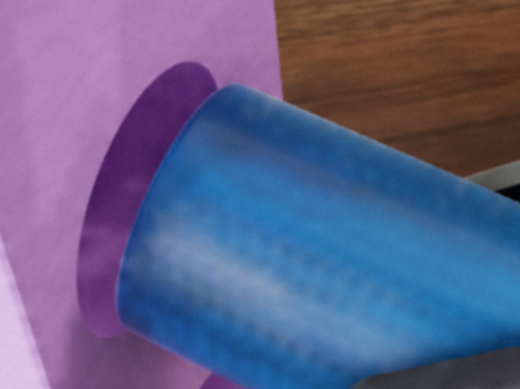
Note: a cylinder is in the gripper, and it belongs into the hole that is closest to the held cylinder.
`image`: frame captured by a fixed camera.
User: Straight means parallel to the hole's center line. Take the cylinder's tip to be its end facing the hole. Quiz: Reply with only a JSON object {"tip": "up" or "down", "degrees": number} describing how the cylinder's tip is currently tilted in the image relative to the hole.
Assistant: {"tip": "up", "degrees": 5.4}

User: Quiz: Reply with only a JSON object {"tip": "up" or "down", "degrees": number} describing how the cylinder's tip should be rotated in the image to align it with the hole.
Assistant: {"tip": "down", "degrees": 5.4}

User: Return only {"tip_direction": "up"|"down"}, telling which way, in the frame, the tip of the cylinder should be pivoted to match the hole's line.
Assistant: {"tip_direction": "down"}

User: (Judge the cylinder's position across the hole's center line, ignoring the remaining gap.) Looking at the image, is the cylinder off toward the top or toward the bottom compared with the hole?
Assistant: It's off toward the top of the image.

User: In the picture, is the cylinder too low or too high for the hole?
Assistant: It's too high in the picture.

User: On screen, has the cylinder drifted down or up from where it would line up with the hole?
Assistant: Up

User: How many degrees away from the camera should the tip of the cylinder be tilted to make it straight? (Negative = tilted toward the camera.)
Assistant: 6.8°

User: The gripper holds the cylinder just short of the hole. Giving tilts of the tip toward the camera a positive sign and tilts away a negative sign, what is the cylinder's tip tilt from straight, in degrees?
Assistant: +6.8°

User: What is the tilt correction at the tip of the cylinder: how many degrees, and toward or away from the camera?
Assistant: 6.8° away from the camera
